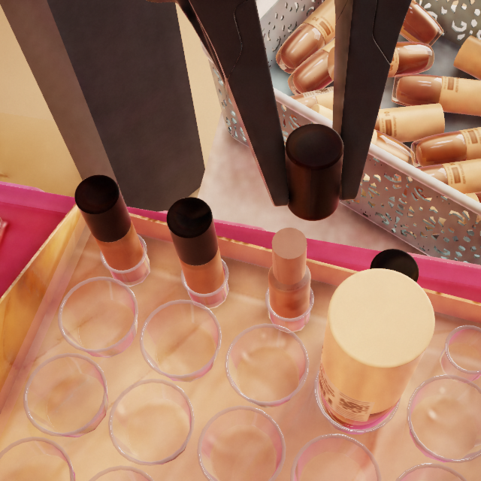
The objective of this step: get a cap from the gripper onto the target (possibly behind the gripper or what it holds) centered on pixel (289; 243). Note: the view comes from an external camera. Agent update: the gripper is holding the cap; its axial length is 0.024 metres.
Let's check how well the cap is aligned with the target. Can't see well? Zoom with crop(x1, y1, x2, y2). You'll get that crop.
crop(220, 150, 380, 310)
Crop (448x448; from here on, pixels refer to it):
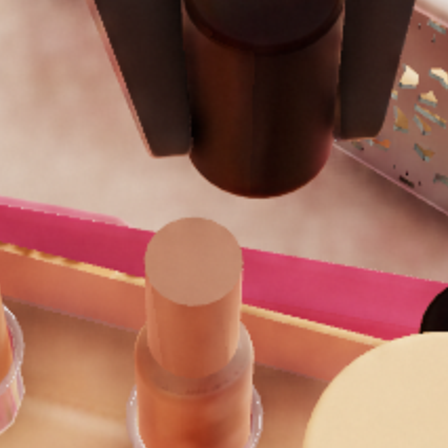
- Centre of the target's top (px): (193, 261)
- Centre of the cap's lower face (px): (258, 139)
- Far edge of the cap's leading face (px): (260, 78)
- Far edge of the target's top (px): (195, 216)
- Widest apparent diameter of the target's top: 99 px
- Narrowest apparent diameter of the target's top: 88 px
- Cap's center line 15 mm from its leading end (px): (263, 47)
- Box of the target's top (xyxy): [144, 217, 242, 305]
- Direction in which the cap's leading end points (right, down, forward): [0.05, 0.52, 0.85]
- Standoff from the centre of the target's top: 28.8 mm
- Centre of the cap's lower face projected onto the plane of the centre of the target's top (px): (250, 266)
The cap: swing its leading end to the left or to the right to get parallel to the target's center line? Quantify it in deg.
0 degrees
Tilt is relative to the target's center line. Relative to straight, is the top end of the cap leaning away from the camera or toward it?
It leans 5 degrees away from the camera.
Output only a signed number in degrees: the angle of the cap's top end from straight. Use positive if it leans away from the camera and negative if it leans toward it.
5
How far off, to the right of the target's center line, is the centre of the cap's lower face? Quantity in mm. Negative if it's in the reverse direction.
6.3
